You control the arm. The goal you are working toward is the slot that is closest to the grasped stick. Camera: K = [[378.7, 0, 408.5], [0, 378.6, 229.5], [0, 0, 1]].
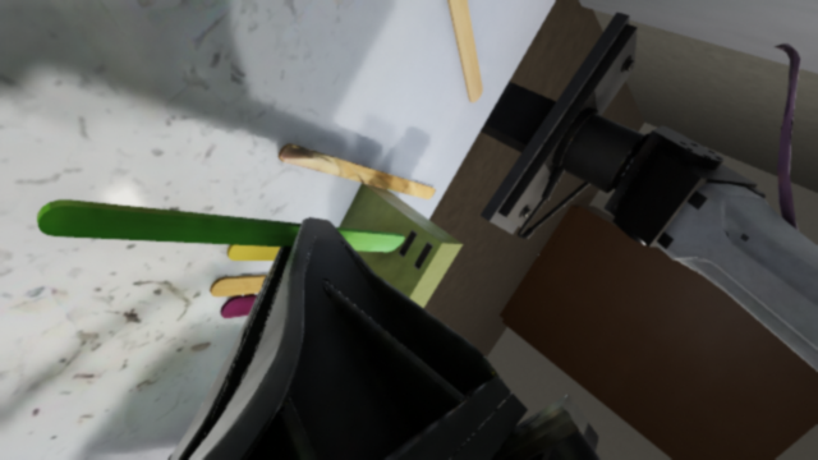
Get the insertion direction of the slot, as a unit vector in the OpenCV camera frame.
[0.53, 0.06, 0.84]
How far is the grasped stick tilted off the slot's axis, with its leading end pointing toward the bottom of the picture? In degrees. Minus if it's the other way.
0.9
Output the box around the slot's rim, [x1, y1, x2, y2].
[399, 230, 416, 256]
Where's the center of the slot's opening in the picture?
(407, 243)
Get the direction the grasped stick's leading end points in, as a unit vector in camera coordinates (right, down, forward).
[0.51, 0.07, 0.86]
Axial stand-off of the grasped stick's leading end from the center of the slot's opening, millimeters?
6.8 mm
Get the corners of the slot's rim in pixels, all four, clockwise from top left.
(411, 230), (416, 234), (403, 256), (399, 252)
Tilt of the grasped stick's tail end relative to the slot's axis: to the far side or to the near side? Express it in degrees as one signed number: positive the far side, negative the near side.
-1.3
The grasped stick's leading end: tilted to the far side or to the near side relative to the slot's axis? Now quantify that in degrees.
Far side, 1.3 deg
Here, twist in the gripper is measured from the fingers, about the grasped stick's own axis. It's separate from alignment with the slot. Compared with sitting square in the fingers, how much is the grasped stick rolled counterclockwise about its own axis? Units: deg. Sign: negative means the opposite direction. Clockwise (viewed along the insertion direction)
0.3
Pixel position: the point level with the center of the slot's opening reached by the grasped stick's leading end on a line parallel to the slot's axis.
(406, 243)
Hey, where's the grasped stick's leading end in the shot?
(399, 243)
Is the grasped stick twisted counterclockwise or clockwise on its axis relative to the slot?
Clockwise
